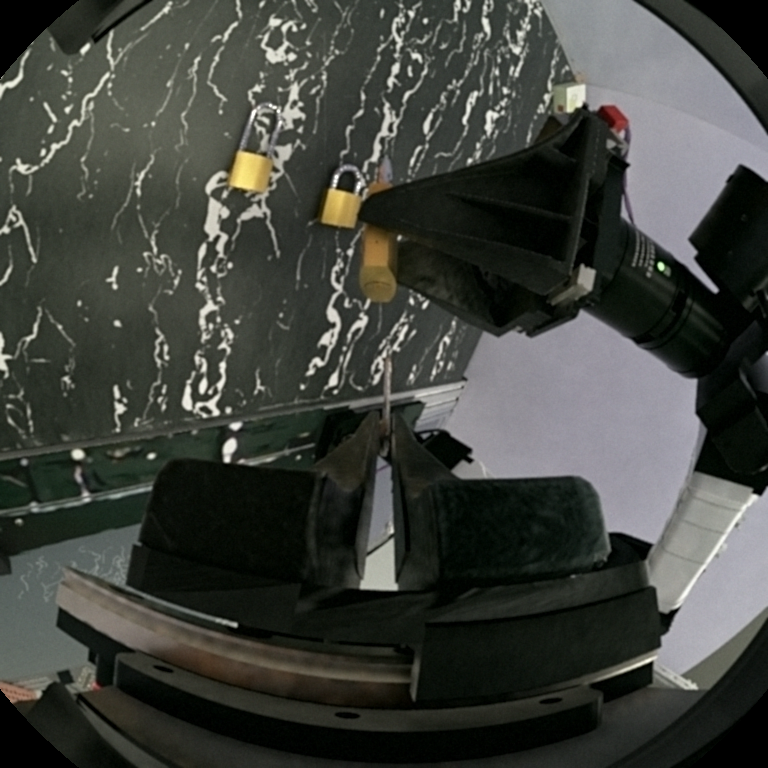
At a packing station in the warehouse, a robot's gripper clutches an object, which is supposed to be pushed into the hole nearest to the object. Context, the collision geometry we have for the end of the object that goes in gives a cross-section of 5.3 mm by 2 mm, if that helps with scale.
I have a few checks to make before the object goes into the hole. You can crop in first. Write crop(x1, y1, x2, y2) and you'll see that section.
crop(280, 240, 500, 460)
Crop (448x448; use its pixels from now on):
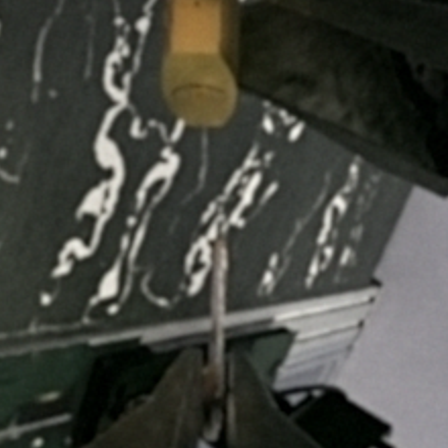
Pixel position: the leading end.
x=220, y=240
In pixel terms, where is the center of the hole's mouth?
x=199, y=95
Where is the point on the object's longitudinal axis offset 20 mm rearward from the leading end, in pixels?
x=216, y=337
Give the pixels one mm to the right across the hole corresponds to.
4.7
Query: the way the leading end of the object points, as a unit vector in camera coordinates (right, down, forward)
[0.04, -1.00, -0.08]
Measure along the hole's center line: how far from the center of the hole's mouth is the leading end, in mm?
31.4 mm
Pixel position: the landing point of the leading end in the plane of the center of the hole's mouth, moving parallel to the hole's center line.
x=227, y=94
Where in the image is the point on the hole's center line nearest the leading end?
x=191, y=239
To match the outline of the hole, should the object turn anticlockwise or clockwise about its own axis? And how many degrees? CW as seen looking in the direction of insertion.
Hard to tell from this view: somewhere between 21.0 deg clockwise and 16.0 deg anticlockwise. I'd look again from closer, or from another side.
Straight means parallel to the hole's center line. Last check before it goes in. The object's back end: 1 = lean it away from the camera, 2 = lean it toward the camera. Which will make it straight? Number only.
2
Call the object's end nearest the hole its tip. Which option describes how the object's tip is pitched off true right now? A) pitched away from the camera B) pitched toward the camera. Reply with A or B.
B
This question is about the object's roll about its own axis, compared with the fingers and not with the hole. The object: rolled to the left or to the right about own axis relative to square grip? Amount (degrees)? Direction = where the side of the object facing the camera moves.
Can't tell exactly from this view: probably between 16.0 deg left and 21.0 deg right. A closer look or another angle would help.
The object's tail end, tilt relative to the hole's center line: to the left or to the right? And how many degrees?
right, 0.5 deg
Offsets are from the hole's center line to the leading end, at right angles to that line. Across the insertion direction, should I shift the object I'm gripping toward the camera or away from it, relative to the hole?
I should shift it away from the camera.
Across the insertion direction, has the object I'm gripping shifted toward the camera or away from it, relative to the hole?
It has shifted toward the camera.
